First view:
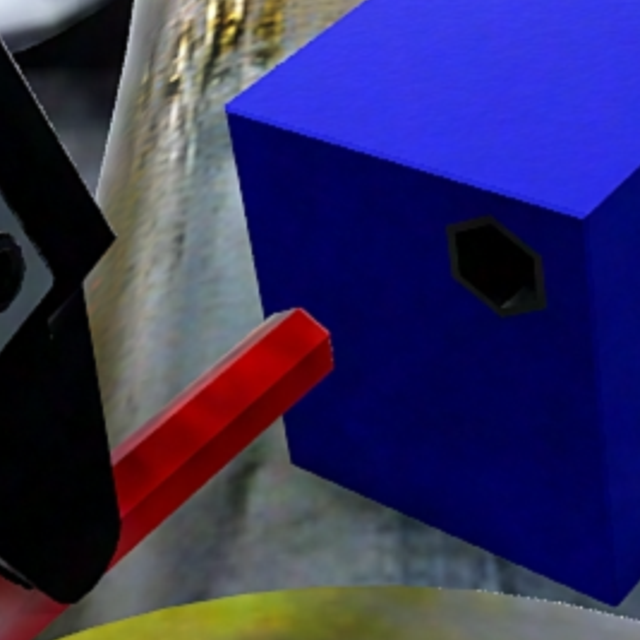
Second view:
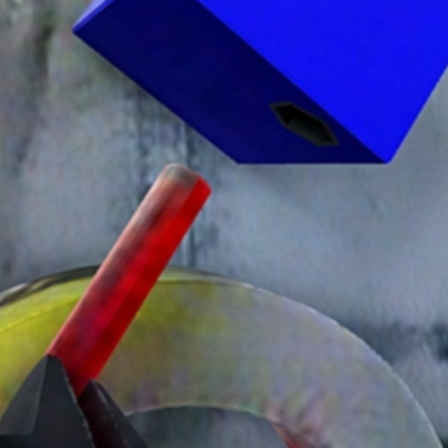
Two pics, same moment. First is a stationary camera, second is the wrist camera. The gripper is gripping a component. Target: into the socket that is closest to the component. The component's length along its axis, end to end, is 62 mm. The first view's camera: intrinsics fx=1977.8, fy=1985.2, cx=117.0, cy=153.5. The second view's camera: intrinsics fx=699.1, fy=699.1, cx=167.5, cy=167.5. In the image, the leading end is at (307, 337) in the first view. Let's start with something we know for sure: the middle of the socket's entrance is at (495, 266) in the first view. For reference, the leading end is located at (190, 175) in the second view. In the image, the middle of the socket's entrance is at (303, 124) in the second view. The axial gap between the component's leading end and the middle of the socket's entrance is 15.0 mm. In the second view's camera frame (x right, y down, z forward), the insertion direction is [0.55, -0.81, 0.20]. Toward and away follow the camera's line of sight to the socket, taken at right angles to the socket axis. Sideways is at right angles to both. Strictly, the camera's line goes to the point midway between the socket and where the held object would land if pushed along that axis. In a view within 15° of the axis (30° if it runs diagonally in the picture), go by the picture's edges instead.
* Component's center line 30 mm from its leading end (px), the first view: (70, 544)

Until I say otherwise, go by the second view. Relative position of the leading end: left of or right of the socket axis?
Left

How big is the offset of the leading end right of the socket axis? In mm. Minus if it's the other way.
-9

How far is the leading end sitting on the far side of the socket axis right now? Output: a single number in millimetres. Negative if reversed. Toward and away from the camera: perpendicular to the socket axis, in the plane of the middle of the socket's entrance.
-2

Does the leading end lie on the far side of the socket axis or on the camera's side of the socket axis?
Camera's side
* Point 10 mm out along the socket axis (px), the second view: (265, 184)
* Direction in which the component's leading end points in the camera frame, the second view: [0.53, -0.82, 0.21]
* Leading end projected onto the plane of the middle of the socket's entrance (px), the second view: (251, 83)
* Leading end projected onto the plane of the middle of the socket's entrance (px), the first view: (410, 246)
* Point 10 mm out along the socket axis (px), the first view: (428, 329)

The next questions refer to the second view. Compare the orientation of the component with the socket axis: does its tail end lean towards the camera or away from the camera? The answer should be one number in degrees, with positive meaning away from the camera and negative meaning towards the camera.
-1

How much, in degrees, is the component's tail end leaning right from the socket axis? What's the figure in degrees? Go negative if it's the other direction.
1

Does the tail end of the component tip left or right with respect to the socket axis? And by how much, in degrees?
Right, 1°

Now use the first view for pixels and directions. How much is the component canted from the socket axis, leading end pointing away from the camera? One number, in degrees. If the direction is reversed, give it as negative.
2

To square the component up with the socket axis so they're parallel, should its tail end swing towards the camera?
No
